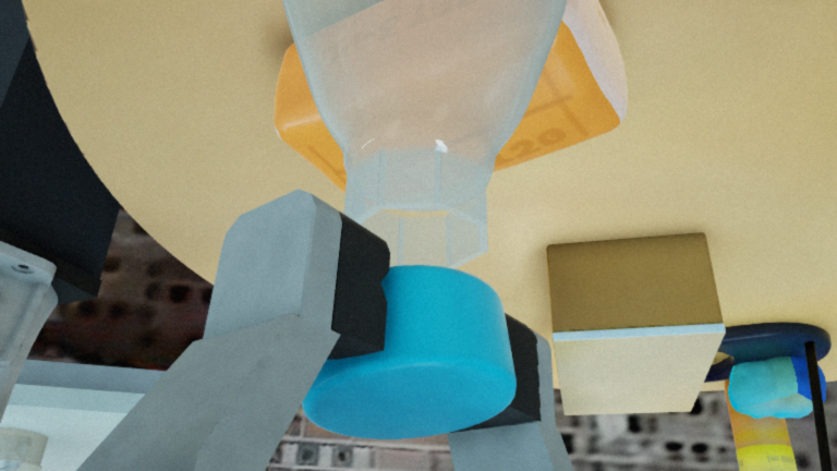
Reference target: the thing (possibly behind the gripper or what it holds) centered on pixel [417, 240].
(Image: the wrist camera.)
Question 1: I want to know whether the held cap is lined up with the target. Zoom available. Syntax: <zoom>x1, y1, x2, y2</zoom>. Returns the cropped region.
<zoom>190, 60, 570, 440</zoom>
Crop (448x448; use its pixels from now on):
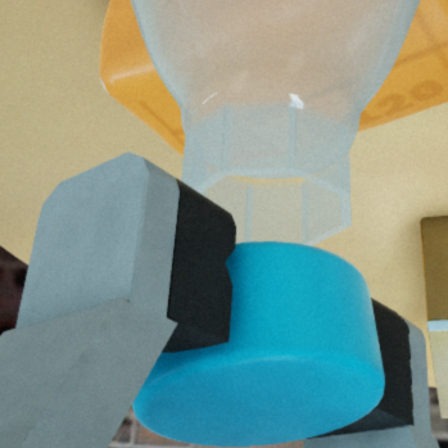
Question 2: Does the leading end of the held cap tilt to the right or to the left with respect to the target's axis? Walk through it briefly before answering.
Leading end at (251, 299)
10 mm back along its center line: (257, 370)
If it were straight, that would be at (248, 373)
The difference has a component of 8.8 px to the right
At about 7.97 px/mm, that's 8.8 / 7.97 = 1.1 mm
Its tail end leans asin(1.1 / 10) = 6° that way, so its leading end points to the left
So: left
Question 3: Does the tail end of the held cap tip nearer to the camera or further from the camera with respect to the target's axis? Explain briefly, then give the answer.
If it were straight, the held cap would be seen about 67° from end-on
It's seen about 63° from end-on
Its tail end leans 67 - 63 = 4° nearer to the camera, so its leading end points further from the camera
So: nearer
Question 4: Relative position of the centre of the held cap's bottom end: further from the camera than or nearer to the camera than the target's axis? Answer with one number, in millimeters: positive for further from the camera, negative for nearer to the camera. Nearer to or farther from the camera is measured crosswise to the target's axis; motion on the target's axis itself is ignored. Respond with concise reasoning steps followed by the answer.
Leading end at (251, 299), target at (268, 212)
Gap along the axis ≈ 15.1 mm
Pushed straight on, it lands at (255, 199)
Its miss has a component of 12.2 px nearer to the camera
Scale that way ≈ 3.41 px/mm
Offset = 12.2 / 3.41 = 3.6 mm
So: -3.6
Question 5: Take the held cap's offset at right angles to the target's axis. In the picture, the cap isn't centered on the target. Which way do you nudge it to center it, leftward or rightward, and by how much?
Rightward, 1.9 mm
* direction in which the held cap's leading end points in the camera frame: [-0.09, -0.83, 0.56]
